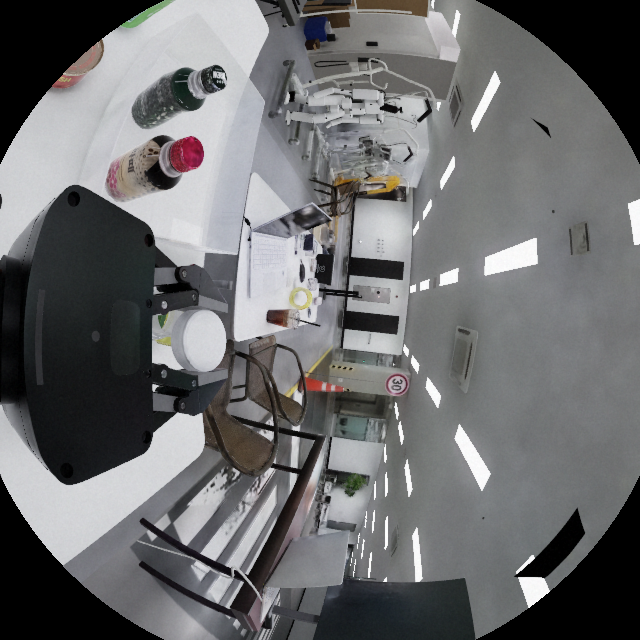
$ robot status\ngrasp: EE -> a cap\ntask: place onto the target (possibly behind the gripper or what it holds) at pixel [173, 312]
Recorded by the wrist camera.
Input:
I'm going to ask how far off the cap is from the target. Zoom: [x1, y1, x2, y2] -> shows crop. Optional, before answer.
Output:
[80, 280, 230, 430]
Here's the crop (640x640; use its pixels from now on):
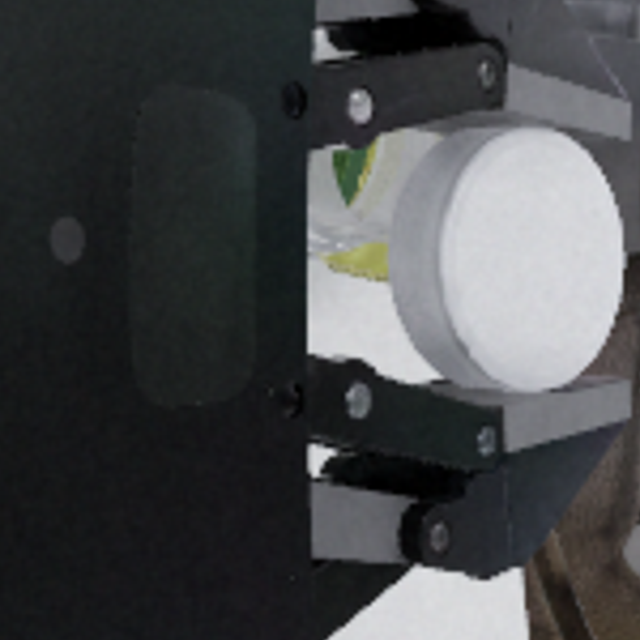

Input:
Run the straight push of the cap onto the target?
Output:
No. Swing the cap's rear end 7° toward the bottom of the picture and 9° away from the viewer, pivoting on its leading end. Move the cap 16.1 mm toward the top of the picture and 2.7 mm away from the viewer. Then slide it straight on.
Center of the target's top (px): (400, 139)
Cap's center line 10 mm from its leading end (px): (533, 259)
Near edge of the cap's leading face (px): (386, 249)
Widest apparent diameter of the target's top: 213 px
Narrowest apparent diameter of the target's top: 142 px
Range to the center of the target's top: 18.3 cm
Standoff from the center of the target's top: 25.6 mm
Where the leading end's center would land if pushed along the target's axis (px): (375, 234)
